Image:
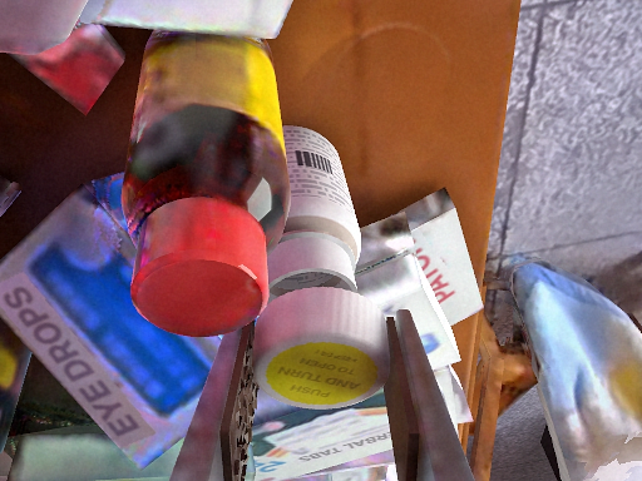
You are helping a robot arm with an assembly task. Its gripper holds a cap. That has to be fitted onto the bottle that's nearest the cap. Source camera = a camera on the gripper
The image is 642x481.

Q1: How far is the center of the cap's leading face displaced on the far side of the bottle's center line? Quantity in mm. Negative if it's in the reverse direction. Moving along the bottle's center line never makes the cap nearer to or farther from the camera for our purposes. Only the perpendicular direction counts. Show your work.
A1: Leading end at (321,330), bottle at (308,303)
Gap along the axis ≈ 12.3 mm
Pushed straight on, it lands at (315,297)
Its miss has a component of 4.7 px closer to the camera
Scale that way ≈ 2.14 px/mm
Offset = 4.7 / 2.14 = 2.2 mm
=> -2.2
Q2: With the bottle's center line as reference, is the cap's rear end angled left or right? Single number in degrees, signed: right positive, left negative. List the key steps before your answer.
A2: Leading end at (321,330)
10 mm back along its center line: (321,359)
If it were straight, that would be at (326,359)
The difference has a component of 4.7 px left
At about 3.66 px/mm, that's 4.7 / 3.66 = 1.3 mm
Its rear end leans asin(1.3 / 10) = 7° that way, so its leading end points right
=> -7
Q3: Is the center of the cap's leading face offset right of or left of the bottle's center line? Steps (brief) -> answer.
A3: Leading end at (321,330), bottle at (308,303)
Gap along the axis ≈ 12.3 mm
Pushed straight on, it lands at (315,297)
Its miss has a component of 8.1 px right
Scale that way ≈ 3.32 px/mm
Offset = 8.1 / 3.32 = 2.4 mm
=> Right
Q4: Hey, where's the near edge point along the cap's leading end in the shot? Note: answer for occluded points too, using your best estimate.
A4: (314,286)
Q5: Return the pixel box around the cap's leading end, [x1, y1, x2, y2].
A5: [255, 286, 386, 367]
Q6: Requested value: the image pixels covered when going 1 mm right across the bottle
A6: 3.3
